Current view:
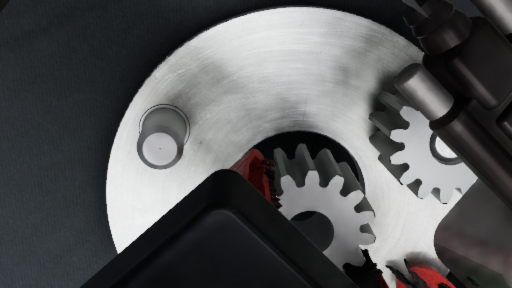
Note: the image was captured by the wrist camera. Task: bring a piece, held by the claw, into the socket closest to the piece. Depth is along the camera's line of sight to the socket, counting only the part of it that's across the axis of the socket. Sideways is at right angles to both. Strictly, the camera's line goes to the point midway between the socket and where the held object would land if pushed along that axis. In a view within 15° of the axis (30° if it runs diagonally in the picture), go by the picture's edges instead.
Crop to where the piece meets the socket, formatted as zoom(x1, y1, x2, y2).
zoom(200, 28, 460, 288)
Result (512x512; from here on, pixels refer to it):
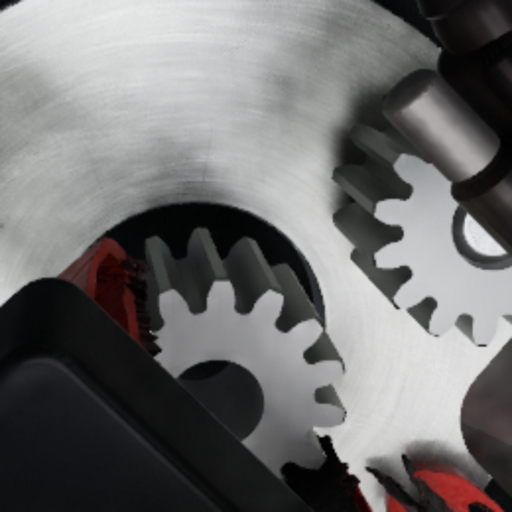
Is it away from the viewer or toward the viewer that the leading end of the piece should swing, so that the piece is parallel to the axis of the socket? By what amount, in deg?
away, 1°
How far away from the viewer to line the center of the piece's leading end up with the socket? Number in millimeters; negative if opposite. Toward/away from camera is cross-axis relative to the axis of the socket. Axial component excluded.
2.9
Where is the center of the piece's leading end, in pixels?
x=195, y=341
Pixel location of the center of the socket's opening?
x=189, y=335
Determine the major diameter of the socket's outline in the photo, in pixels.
273 px
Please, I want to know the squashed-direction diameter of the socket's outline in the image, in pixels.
252 px
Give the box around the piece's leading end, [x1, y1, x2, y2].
[75, 226, 312, 447]
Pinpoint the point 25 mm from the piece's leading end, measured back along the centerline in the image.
x=214, y=403
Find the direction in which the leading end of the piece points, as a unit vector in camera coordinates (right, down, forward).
[-0.06, -0.30, 0.95]
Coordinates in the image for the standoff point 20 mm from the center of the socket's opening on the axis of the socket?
x=207, y=376
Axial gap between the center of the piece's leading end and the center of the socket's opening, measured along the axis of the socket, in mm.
10.5 mm
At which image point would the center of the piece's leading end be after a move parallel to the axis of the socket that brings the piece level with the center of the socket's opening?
x=186, y=320
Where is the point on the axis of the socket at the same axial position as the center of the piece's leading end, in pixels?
x=198, y=356
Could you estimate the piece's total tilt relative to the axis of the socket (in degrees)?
3°
